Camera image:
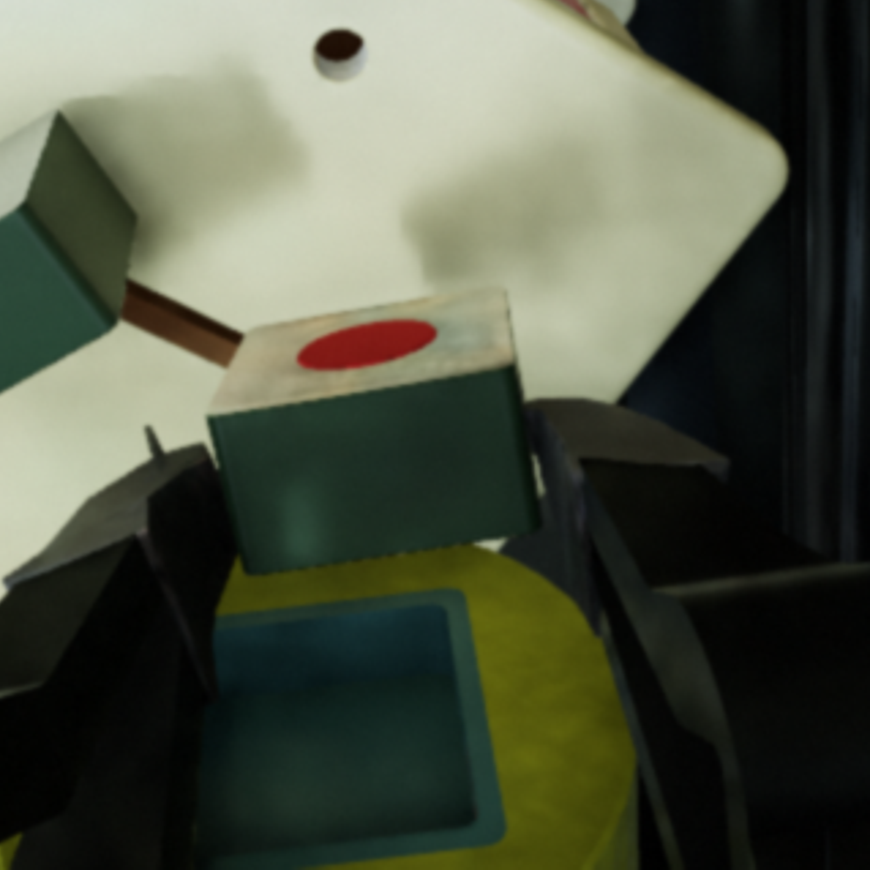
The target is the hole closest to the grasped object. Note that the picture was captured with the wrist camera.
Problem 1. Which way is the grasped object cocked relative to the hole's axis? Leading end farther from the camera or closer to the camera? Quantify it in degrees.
closer, 13.9 deg
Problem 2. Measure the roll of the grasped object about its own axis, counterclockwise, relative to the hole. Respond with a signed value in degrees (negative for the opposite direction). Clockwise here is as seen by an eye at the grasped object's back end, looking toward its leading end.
-4.9
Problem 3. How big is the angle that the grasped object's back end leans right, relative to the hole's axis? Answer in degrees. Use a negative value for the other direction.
-3.7
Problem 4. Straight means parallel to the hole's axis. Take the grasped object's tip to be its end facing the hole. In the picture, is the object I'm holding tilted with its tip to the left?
No
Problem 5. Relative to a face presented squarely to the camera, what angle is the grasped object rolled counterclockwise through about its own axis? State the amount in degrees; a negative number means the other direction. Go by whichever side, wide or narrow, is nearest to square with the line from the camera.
-7.1
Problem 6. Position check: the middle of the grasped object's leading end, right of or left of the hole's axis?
right
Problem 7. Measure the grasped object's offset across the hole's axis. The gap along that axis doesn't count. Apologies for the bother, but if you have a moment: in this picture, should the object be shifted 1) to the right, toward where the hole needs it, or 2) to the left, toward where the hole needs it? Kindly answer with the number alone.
2
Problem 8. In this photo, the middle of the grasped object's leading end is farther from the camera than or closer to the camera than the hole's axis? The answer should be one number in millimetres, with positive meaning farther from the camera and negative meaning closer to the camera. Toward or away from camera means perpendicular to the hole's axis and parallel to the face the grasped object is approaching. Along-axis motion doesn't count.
16.6
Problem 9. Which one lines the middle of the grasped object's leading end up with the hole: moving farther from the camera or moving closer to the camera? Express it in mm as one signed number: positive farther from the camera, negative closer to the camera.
-16.6
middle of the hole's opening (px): x=309, y=721
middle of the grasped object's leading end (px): x=397, y=496
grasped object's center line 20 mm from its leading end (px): x=368, y=354
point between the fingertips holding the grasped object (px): x=377, y=427
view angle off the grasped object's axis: 67.3 deg
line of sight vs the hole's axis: 45.3 deg
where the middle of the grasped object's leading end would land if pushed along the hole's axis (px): x=412, y=617
